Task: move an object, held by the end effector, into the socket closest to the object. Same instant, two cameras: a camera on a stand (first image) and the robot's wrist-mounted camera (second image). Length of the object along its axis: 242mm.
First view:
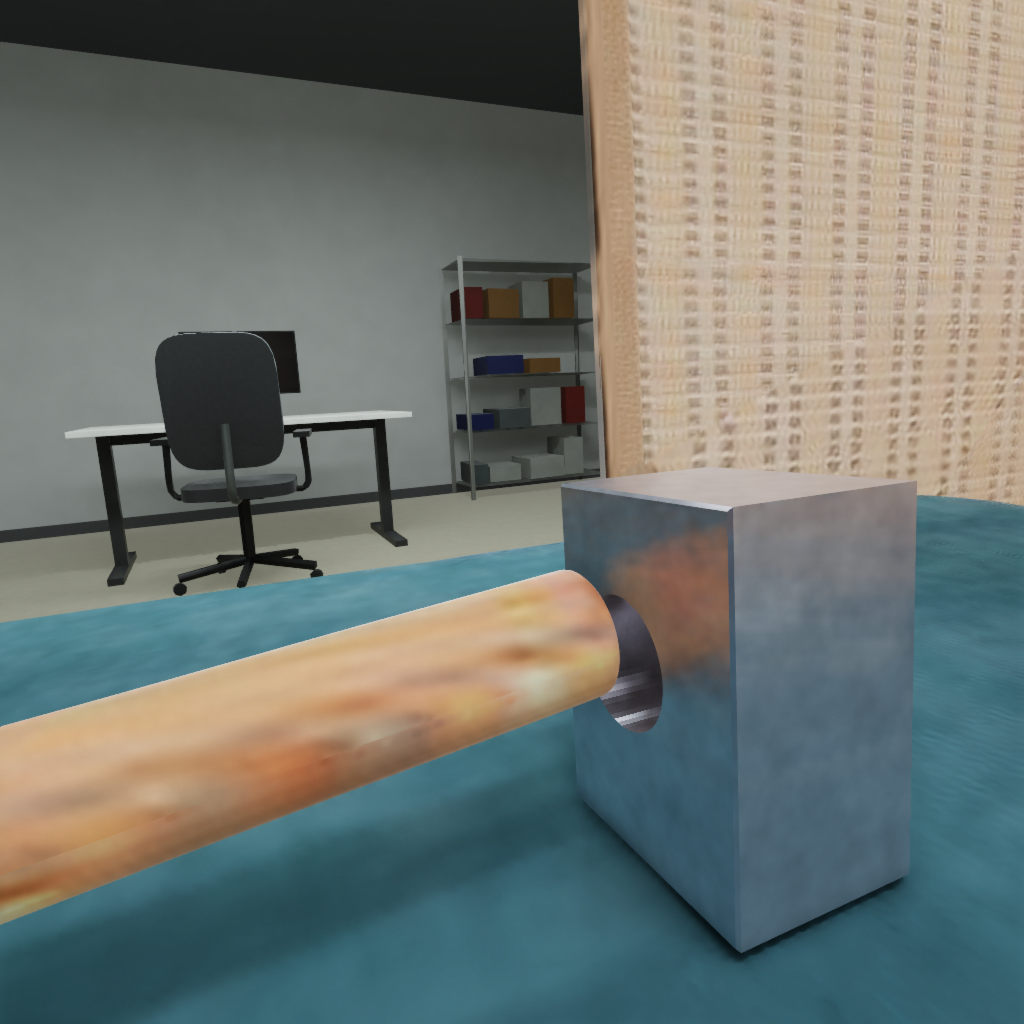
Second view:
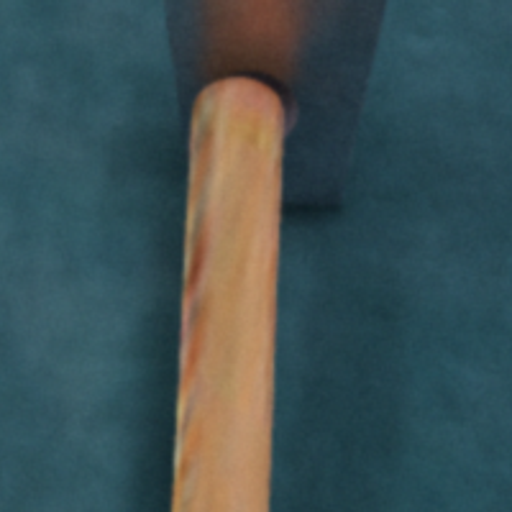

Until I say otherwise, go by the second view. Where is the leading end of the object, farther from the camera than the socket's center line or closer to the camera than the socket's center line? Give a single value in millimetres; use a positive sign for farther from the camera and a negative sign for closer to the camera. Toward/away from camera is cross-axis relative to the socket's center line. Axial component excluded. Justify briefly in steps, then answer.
The second view: leading end at [237, 111], socket at [251, 112]
The first view: leading end at [583, 631], socket at [620, 663]
Let g be the gap along the axis, d the offset away from the second view's camera, and s the offset to the right in the second view
s ≈ -4.0 mm
In the second view it looks 0.0 mm out along the axis: 0.73 g + 0.68 d + 0.01 s = 0.0
In the first view it looks -7.7 mm across the axis (down is positive): 0.87 d + 0.49 s = -7.7
Solving: g = 6.2 mm, d = -6.6 mm
Answer: -6.6
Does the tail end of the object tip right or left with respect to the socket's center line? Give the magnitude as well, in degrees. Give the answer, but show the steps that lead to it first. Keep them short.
Leading end at [237, 111]
50 mm back along its center line: [231, 278]
If it were straight, that would be at [219, 271]
The difference has a component of 11.9 px right
At about 3.6 px/mm, that's 11.9 / 3.6 = 3.3 mm
Its tail end leans asin(3.3 / 50) = 4° that way, so its leading end points left
Answer: 4° right
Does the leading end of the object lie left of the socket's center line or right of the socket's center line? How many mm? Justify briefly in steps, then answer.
Leading end at [237, 111], socket at [251, 112]
Gap along the axis ≈ 6.1 mm
Pushed straight in, it lands at [239, 92]
Its miss has a component of 13.7 px left
Scale that way ≈ 3.39 px/mm
Offset = 13.7 / 3.39 = 4.0 mm
Answer: 4.0 mm left
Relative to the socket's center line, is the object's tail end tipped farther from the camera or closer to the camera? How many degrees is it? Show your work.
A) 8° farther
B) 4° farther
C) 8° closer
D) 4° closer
If it were straight, the object would be seen about 47° from end-on
It's seen about 51° from end-on
Its tail end leans 51 - 47 = 4° farther from the camera, so its leading end points closer to the camera
Answer: B
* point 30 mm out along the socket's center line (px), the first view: [481, 696]
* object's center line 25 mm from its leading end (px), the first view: [470, 668]
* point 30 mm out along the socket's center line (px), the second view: [241, 202]
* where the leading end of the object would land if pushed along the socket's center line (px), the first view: [610, 625]
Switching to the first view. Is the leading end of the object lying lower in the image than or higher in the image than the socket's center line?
higher
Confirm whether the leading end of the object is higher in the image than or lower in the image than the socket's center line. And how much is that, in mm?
7.7 mm higher
